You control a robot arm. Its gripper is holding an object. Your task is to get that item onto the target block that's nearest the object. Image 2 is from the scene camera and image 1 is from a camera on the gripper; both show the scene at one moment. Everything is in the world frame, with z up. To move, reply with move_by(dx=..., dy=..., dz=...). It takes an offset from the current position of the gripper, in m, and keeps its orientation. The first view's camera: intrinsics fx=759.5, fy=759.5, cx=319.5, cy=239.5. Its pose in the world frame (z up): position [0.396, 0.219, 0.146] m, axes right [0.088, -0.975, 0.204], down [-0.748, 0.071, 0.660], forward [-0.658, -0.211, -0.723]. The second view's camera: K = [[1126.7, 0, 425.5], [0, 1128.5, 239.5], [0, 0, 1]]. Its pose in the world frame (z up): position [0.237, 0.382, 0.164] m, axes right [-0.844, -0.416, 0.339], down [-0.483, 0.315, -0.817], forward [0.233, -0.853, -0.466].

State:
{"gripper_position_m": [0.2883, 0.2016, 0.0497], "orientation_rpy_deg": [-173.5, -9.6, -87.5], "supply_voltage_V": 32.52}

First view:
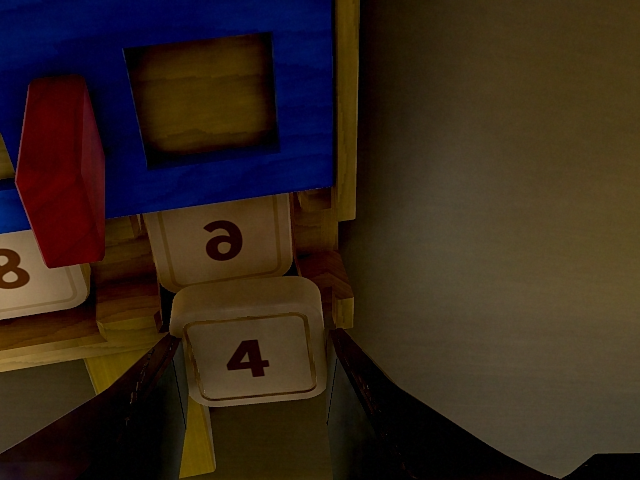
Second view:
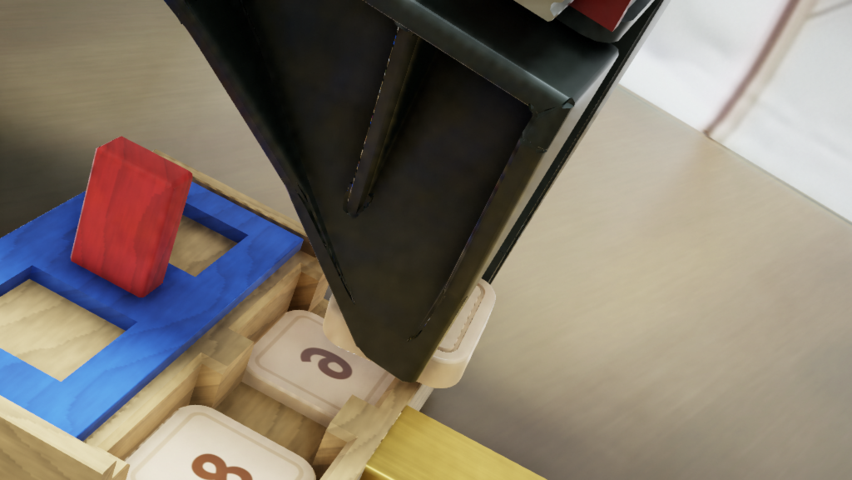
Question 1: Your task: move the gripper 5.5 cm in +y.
move_by(dx=0.0000, dy=0.0550, dz=0.0000)
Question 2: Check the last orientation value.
[-173.5, -9.6, -87.5]
